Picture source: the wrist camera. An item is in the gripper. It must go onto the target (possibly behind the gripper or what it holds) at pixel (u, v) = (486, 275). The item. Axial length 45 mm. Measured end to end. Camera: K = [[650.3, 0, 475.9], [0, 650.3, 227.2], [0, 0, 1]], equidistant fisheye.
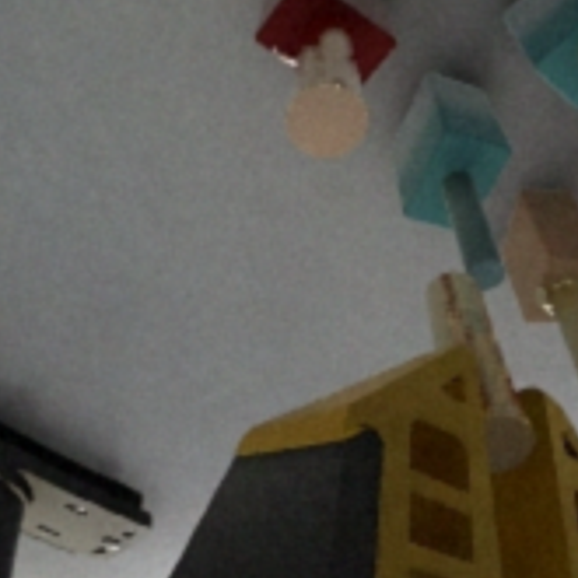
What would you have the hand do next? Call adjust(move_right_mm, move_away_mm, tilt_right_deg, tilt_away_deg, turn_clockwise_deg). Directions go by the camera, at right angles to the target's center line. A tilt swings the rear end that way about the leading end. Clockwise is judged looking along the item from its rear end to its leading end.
adjust(8.6, 2.6, 0, 8, 0)
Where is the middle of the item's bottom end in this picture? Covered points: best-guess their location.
x=452, y=295
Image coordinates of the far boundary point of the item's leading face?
x=459, y=316
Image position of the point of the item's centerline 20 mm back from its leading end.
x=467, y=353
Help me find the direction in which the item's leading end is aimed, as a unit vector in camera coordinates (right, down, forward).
[-0.18, -0.49, 0.85]
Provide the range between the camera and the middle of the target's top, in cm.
15.0 cm
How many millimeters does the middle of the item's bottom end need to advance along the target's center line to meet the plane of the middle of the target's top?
5.6 mm
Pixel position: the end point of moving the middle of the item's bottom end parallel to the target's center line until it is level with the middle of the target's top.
x=448, y=278
